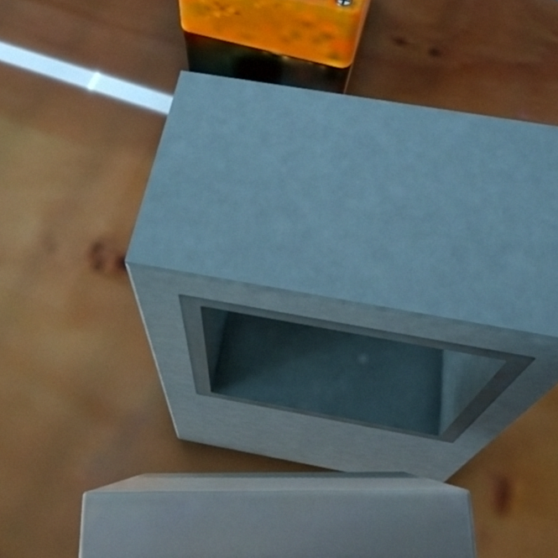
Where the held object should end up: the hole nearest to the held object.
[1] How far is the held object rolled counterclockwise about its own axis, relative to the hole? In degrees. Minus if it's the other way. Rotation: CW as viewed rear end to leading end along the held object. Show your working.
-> Across its leading end, its midline runs from (118, 480) to (432, 478)
Matched to the hole, that would run from (118, 480) to (431, 478)
So it's rolled about 1° counterclockwise
So: 1

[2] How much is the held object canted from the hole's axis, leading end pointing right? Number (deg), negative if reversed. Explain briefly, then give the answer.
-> Leading end at (274, 479)
10 mm back along its center line: (275, 539)
If it were straight, that would be at (265, 538)
The difference has a component of 9.9 px right
At about 5.56 px/mm, that's 9.9 / 5.56 = 1.8 mm
Its rear end leans asin(1.8 / 10) = 10° that way, so its leading end points left
So: -10

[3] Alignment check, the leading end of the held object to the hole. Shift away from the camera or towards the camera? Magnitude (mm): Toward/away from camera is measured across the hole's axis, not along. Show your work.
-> Leading end at (274, 479), hole at (335, 379)
Gap along the axis ≈ 27.8 mm
Pushed straight in, it lands at (296, 337)
Its miss has a component of 34.9 px towards the camera
Scale that way ≈ 1.49 px/mm
Offset = 34.9 / 1.49 = 23.4 mm
So: 23.4 mm away

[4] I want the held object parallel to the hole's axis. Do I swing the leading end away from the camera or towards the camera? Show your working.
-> If it were straight, the held object would be seen about 80° from end-on
It's seen about 93° from end-on
Its rear end leans 93 - 80 = 13° away from the camera, so its leading end points towards the camera
So: away
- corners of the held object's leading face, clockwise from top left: (82, 491), (142, 473), (406, 471), (470, 489)
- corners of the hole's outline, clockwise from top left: (200, 305), (507, 360), (439, 436), (210, 392)
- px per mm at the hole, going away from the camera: 1.3
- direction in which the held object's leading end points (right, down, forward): [-0.01, -0.93, 0.37]
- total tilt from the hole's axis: 17°
